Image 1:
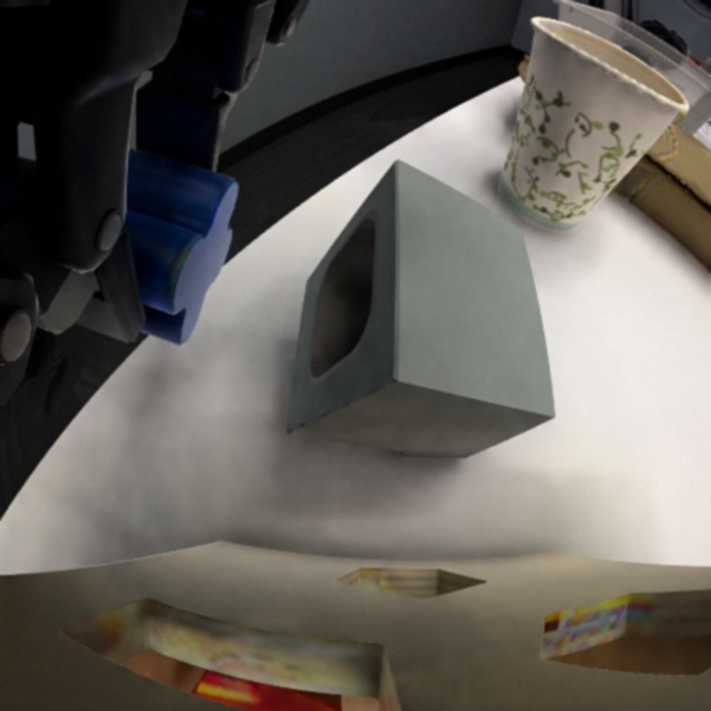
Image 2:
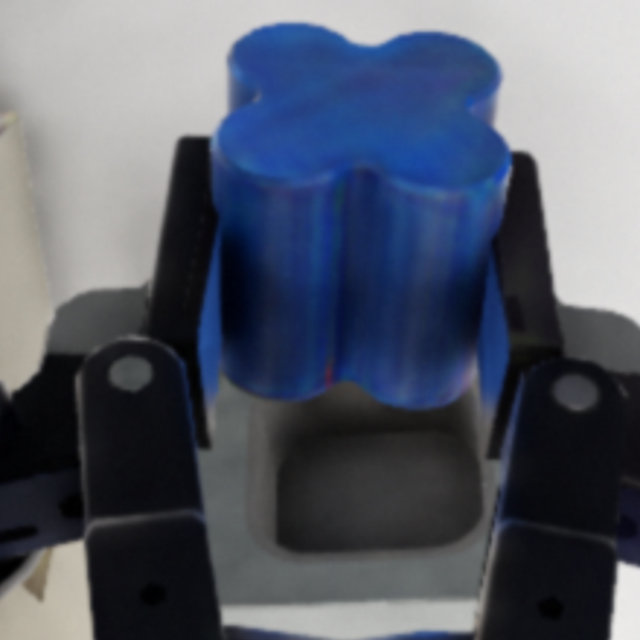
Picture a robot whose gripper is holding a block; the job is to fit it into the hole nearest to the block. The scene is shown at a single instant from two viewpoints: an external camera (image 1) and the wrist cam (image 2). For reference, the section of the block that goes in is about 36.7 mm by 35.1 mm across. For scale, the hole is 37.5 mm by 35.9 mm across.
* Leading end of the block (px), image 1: x=207, y=264
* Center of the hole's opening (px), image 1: x=339, y=298
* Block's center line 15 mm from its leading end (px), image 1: x=154, y=246
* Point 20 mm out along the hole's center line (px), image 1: x=264, y=275
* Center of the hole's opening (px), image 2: x=368, y=457
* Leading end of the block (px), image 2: x=347, y=319
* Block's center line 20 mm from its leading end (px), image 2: x=354, y=216
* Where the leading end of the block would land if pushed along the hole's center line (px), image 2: x=368, y=446
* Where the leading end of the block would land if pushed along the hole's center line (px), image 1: x=336, y=302
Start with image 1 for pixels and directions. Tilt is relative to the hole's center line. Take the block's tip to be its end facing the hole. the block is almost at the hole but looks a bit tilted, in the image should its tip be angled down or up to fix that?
its tip should be angled up.
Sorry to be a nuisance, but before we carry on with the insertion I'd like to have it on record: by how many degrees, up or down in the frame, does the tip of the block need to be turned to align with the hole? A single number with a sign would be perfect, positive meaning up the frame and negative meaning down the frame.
+3°
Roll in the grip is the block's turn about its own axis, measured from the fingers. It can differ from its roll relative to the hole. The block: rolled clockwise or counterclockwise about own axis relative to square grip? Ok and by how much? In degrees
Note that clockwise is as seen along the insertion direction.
1° clockwise
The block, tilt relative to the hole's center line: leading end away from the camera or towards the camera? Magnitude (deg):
9° towards
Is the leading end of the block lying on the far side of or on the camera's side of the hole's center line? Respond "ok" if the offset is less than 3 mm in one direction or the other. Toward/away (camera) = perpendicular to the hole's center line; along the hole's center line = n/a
ok
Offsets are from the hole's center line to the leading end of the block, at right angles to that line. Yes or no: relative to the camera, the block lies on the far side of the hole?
Yes
